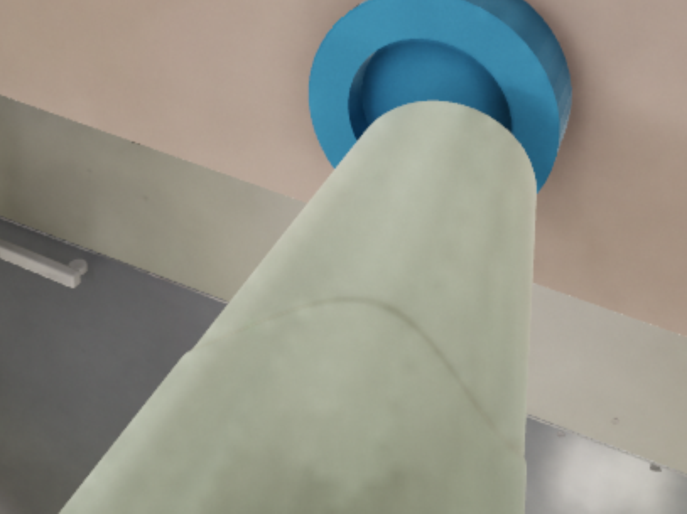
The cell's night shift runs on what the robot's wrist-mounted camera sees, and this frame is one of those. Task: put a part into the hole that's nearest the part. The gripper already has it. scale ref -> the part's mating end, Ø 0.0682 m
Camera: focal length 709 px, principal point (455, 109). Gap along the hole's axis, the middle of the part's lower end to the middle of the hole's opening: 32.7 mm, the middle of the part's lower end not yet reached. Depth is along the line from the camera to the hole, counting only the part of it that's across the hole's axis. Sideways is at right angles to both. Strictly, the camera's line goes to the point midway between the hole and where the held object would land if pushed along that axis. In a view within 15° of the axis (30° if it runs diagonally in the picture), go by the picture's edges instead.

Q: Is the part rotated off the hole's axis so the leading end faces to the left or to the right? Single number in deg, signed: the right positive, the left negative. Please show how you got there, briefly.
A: Leading end at (443, 180)
50 mm back along its center line: (410, 272)
If it were straight, that would be at (393, 263)
The difference has a component of 18.4 px to the right
At about 3.36 px/mm, that's 18.4 / 3.36 = 5.5 mm
Its tail end leans asin(5.5 / 50) = 6° that way, so its leading end points to the left
=> -6
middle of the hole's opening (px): (427, 120)
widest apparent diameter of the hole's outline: 172 px
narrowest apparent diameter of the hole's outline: 146 px
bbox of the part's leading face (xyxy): [355, 99, 535, 253]
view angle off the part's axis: 36°
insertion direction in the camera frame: [0.28, -0.41, 0.87]
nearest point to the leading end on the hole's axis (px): (399, 158)
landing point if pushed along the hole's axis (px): (467, 140)
